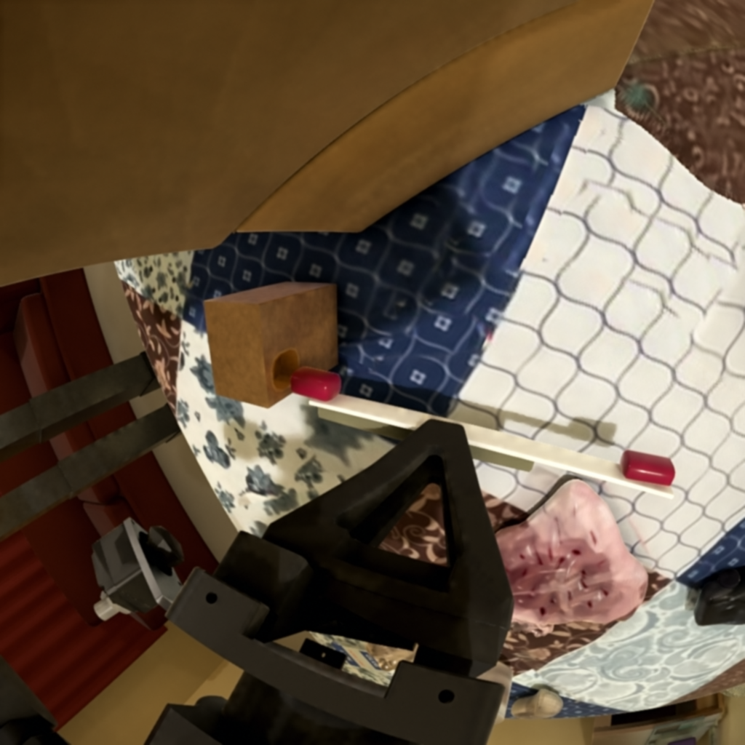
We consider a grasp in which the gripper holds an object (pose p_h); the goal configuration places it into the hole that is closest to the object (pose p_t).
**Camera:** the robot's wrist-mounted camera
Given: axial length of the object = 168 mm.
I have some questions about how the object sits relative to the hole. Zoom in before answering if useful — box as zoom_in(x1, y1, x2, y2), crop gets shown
zoom_in(230, 270, 430, 470)
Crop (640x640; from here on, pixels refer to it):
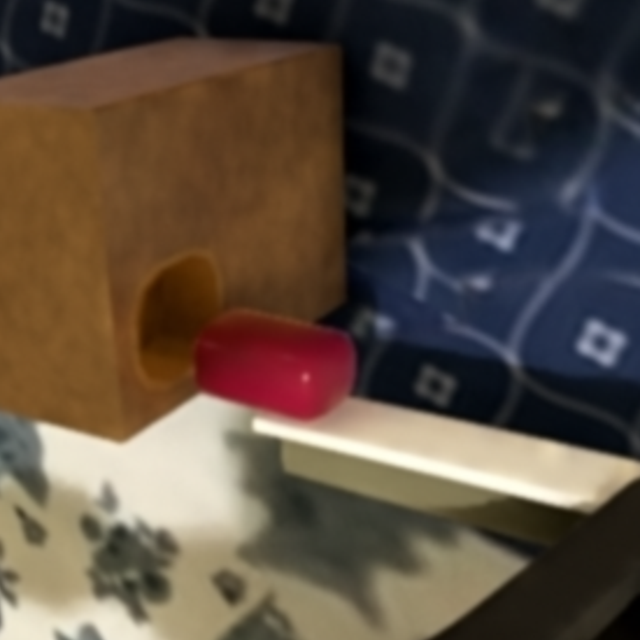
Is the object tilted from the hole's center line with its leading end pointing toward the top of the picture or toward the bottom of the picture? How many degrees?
Up, 3°
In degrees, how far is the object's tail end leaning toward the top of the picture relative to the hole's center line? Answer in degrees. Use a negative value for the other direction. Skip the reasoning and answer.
-3
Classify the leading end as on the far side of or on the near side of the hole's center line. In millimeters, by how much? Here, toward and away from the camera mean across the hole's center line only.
Far side, 4.3 mm
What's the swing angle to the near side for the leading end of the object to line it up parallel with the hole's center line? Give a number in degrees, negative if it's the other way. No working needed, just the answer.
-1
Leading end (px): (214, 348)
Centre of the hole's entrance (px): (179, 318)
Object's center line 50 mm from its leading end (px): (542, 434)
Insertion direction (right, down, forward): [-0.91, -0.15, 0.37]
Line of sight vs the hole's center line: 55°
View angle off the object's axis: 58°
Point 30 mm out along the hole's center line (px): (365, 353)
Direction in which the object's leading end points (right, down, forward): [-0.91, -0.21, 0.36]
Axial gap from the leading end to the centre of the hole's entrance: 4.1 mm
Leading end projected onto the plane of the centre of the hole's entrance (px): (192, 344)
